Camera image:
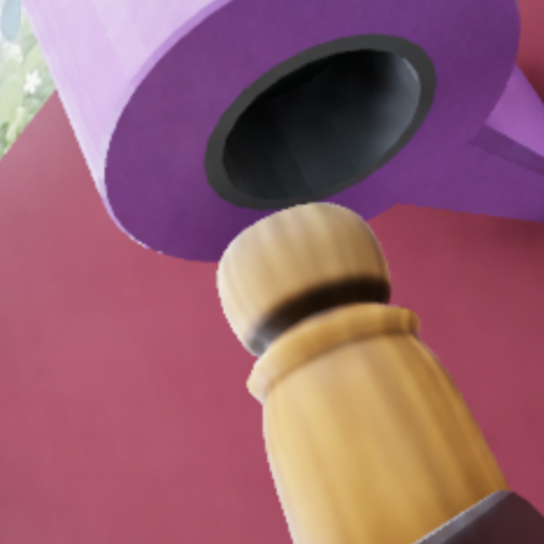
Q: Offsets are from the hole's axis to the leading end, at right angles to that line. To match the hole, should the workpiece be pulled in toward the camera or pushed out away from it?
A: Pulled in
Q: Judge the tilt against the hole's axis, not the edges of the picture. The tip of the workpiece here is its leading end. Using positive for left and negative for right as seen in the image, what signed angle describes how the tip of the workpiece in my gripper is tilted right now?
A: -4°
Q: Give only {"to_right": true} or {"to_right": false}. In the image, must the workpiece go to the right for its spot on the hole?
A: {"to_right": true}
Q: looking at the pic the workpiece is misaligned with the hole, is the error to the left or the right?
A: to the left
